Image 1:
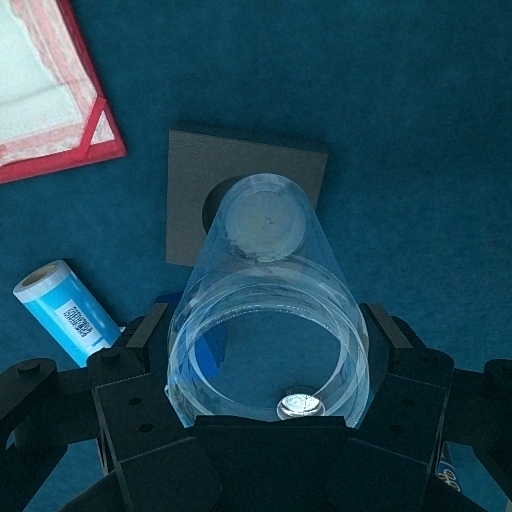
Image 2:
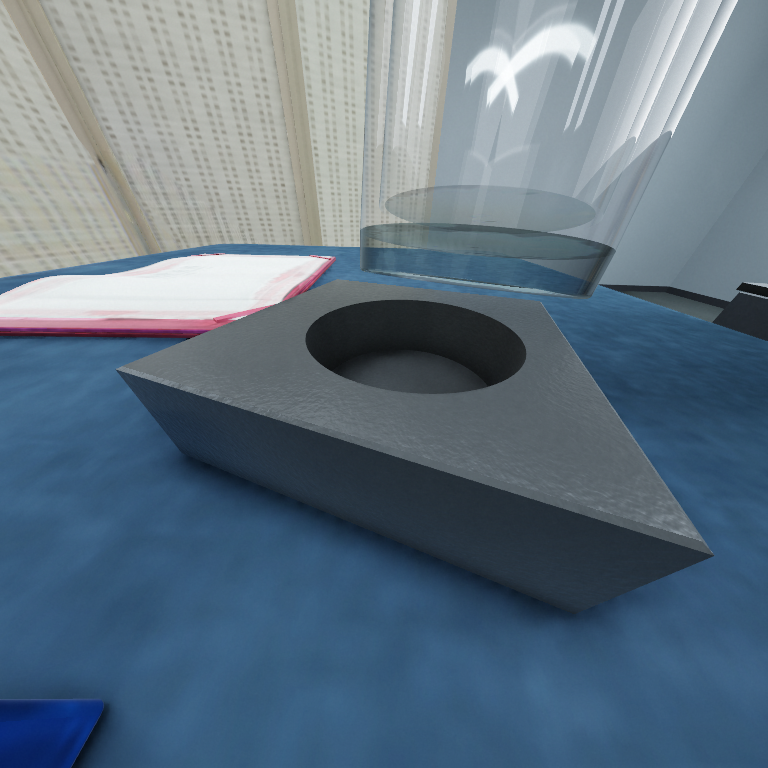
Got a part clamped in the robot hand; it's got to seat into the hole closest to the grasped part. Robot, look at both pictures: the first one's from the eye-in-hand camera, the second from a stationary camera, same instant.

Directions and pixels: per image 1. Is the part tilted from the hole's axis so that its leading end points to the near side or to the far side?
far side
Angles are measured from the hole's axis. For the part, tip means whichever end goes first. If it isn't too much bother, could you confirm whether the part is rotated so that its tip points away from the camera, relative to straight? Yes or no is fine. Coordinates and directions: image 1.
Yes
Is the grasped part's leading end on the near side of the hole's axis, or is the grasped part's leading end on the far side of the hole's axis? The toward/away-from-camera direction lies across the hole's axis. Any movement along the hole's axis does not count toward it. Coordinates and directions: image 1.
near side
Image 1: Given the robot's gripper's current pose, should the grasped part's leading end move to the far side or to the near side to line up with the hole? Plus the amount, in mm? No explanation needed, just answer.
far side, 10 mm
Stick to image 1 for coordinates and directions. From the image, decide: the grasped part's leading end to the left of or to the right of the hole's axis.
right
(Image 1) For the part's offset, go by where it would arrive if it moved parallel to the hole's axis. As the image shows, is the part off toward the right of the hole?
Yes
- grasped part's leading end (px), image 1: (265, 218)
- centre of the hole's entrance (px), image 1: (247, 219)
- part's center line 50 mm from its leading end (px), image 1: (266, 240)
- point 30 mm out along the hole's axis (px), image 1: (244, 237)
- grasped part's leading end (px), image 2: (462, 282)
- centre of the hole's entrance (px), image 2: (412, 329)
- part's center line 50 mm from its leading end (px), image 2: (521, 38)
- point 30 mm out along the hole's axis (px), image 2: (423, 221)
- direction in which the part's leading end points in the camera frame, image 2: [-0.10, 0.88, 0.45]
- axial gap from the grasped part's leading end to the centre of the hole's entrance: 14 mm
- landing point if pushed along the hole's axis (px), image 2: (453, 324)
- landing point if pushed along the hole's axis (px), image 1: (266, 209)
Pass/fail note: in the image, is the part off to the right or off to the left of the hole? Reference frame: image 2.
Off to the right
